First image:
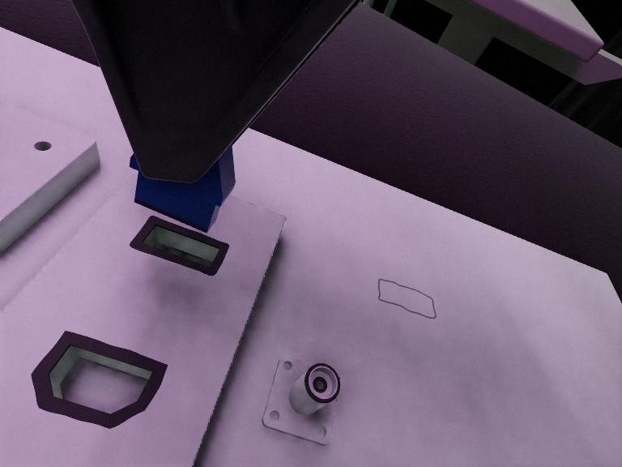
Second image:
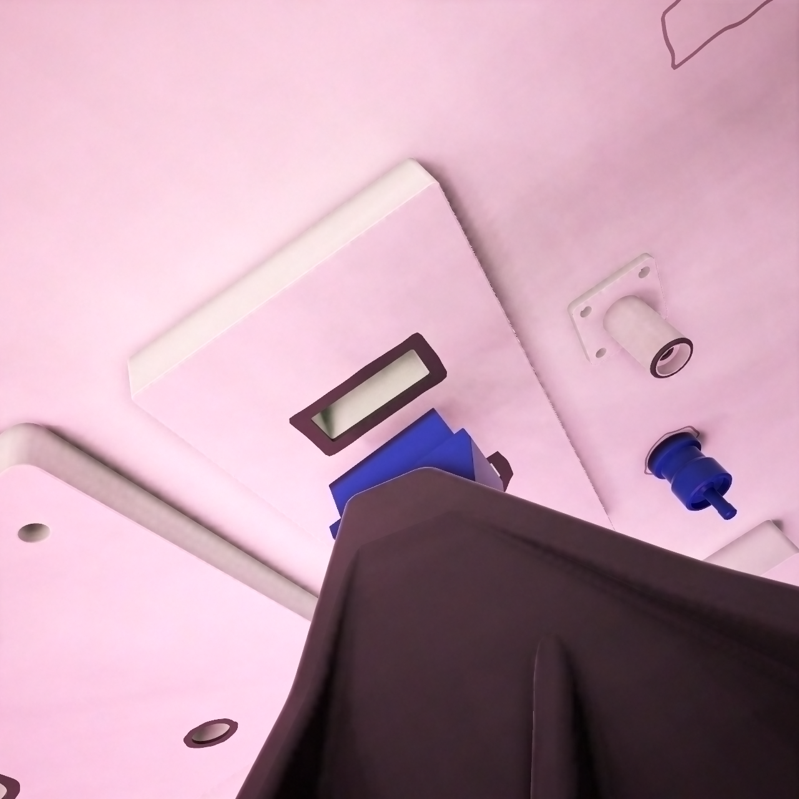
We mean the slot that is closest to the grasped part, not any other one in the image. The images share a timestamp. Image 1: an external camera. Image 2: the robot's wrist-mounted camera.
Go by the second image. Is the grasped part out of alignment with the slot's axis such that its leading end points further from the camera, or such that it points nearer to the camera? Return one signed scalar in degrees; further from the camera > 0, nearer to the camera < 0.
15
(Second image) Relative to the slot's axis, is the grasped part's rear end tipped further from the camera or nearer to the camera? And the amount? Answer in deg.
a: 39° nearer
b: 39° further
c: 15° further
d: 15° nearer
d
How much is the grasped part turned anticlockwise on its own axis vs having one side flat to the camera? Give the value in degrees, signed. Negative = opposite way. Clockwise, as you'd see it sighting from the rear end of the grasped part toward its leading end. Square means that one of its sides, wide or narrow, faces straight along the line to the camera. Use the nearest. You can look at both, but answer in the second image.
8
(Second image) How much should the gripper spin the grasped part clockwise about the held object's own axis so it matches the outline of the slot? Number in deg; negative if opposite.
0
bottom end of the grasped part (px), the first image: [176, 211]
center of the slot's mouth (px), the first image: [182, 245]
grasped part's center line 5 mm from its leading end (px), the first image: [180, 195]
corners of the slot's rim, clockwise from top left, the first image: [155, 223], [220, 247], [210, 267], [141, 242]
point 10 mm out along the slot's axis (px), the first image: [182, 223]
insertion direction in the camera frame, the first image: [-0.30, 0.60, 0.74]
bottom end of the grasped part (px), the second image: [392, 460]
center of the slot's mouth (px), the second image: [371, 397]
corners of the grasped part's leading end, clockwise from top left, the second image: [328, 485], [433, 407], [454, 436], [353, 511]
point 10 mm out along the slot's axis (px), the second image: [394, 439]
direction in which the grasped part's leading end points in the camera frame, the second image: [-0.29, -0.43, 0.86]
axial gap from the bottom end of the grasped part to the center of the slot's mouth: 13.4 mm
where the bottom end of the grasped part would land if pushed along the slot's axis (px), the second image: [362, 401]
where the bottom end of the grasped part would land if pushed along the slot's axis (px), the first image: [177, 242]
